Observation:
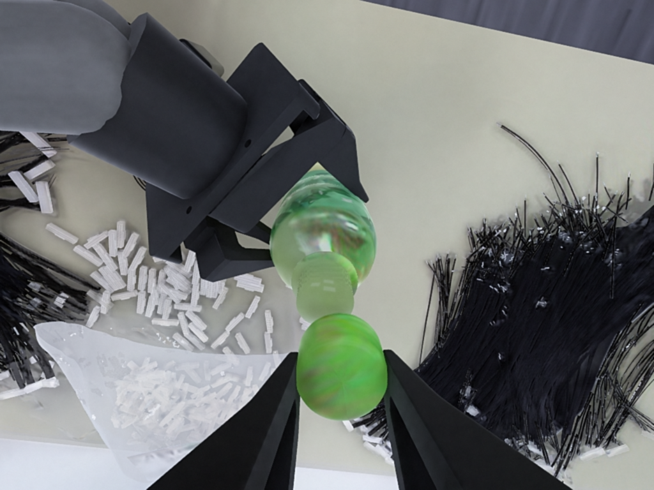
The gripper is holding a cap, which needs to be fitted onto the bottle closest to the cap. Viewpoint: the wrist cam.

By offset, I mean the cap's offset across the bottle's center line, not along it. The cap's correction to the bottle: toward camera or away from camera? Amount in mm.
Toward camera, 7.3 mm.
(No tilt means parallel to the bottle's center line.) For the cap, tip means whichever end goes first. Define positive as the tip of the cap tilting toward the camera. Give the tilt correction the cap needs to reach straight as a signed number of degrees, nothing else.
13.3
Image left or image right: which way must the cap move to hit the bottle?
Image left
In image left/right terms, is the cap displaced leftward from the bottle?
No
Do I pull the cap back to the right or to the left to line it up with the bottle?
left
